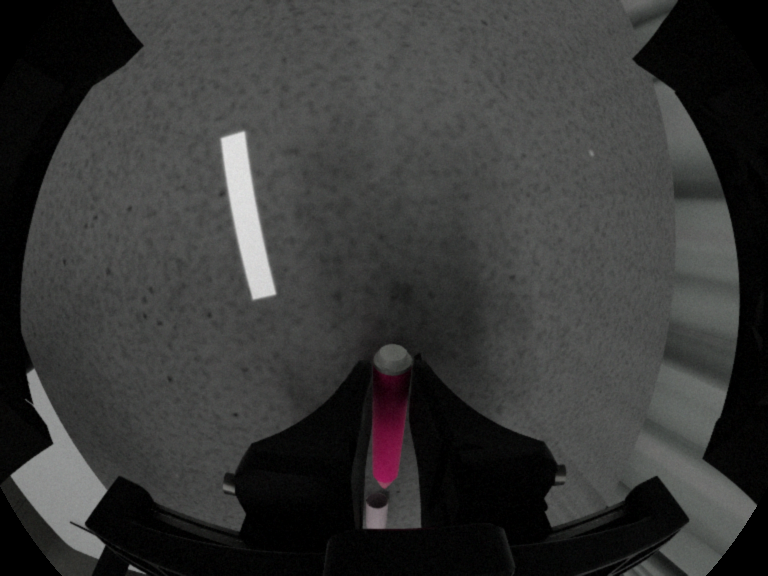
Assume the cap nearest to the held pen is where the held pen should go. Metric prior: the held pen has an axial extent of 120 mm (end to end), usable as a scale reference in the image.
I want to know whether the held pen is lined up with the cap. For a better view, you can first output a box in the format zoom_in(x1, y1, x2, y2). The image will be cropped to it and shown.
zoom_in(320, 440, 430, 550)
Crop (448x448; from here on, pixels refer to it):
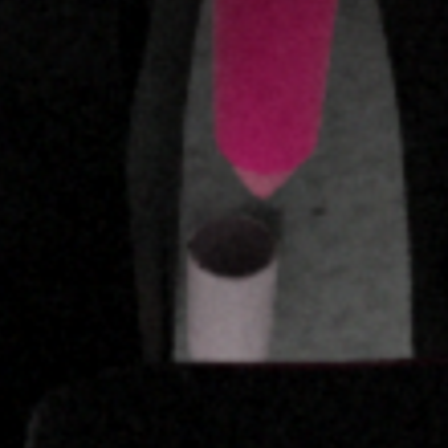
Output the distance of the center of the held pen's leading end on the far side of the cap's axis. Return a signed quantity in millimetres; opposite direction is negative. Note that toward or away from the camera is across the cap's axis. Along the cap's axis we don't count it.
-5.0
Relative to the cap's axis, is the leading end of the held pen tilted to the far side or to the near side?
Far side
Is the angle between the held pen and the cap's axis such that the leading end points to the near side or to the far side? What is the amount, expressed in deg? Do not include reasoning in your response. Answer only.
15 degrees to the far side
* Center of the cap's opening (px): (233, 246)
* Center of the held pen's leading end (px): (262, 191)
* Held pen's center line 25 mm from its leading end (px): (266, 123)
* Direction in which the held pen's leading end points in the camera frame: [-0.03, 0.89, 0.45]
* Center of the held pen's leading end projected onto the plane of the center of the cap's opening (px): (257, 268)
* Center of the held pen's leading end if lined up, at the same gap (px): (236, 168)
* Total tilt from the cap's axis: 15 degrees
